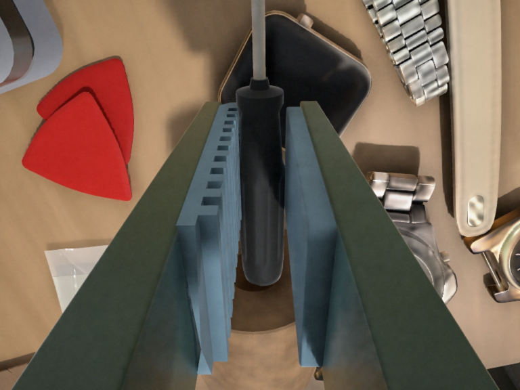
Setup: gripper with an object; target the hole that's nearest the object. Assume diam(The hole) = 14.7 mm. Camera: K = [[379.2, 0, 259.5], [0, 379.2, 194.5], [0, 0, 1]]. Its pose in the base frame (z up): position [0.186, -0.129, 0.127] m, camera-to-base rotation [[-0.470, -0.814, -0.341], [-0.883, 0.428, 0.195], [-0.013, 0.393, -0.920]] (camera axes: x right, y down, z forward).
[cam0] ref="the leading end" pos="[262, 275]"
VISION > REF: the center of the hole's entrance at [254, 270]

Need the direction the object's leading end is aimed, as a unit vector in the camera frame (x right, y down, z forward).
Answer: [0.02, 0.85, 0.52]
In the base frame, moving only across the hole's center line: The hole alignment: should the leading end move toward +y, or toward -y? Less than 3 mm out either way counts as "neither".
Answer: neither
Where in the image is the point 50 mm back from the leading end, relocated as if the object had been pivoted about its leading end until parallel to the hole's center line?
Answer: [258, 83]
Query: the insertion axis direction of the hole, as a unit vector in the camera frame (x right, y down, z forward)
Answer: [0.02, 0.82, 0.58]
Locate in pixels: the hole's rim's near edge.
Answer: [254, 291]
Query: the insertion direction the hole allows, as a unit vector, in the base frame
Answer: [-0.87, 0.45, -0.21]
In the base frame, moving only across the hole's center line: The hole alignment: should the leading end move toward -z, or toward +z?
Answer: -z
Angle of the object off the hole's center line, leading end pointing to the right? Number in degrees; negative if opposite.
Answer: -0.1
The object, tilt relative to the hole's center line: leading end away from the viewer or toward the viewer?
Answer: Toward
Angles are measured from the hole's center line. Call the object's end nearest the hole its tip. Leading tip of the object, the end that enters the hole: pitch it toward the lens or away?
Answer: Away
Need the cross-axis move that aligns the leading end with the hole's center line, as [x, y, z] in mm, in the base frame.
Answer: [1.9, 1.7, -4.3]
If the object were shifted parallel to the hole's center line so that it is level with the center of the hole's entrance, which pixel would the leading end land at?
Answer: [263, 282]
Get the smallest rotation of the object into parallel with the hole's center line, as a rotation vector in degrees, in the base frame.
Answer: [-2, -3, 0]
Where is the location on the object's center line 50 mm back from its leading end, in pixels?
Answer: [259, 78]
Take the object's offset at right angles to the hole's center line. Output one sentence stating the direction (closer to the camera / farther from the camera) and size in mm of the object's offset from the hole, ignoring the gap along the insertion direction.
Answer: The object is 4 mm closer to the camera.
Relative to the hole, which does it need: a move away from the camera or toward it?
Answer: away
